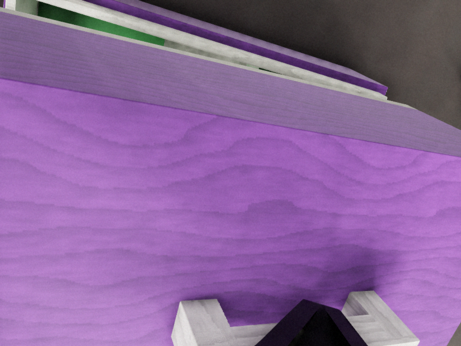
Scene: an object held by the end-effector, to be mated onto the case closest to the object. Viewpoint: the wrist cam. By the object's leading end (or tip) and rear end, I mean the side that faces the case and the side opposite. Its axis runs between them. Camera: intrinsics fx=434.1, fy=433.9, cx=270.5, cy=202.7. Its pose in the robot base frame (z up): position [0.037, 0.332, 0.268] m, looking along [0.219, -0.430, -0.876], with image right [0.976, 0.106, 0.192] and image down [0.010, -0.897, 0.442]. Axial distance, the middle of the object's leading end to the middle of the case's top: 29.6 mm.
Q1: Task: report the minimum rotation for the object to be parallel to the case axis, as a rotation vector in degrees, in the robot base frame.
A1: [-3, -14, 0]

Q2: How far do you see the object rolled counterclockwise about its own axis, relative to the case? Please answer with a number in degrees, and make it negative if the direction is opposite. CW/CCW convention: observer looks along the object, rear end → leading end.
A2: 1

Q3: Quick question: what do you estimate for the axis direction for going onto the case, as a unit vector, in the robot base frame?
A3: [0.00, 0.00, -1.00]

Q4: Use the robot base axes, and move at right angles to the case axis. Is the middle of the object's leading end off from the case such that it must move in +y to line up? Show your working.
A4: Move right ≈ -2.7 mm, along [0.99, 0.16, 0.00]
Move away from the camera ≈ -6.8 mm, along [0.16, -0.99, 0.00]
y: -2.7 × 0.16 + -6.8 × -0.99 = 6.3 mm
Answer: Yes

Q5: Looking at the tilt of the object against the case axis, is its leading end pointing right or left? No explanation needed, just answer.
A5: Left

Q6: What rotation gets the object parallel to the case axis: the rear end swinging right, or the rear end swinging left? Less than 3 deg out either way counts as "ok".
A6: Left

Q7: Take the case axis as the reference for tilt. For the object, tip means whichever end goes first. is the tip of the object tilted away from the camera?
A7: no

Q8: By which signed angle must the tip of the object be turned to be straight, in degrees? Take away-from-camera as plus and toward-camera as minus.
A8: +5°

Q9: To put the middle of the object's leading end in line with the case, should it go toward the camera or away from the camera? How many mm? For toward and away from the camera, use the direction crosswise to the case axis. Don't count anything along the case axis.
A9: Toward, 6.8 mm

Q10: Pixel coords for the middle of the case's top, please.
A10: [195, 153]

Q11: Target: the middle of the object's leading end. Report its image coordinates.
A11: [207, 191]

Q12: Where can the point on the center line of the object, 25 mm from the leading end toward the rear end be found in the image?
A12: [226, 222]

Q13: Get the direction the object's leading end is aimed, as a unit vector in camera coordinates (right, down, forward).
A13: [-0.41, -0.48, 0.77]

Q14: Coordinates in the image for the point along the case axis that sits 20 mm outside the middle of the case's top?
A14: [197, 169]

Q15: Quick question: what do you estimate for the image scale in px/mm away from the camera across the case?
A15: 2.0

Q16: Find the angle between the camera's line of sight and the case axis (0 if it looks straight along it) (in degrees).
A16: 20 deg

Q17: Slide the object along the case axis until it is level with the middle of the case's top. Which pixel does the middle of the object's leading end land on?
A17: [203, 165]
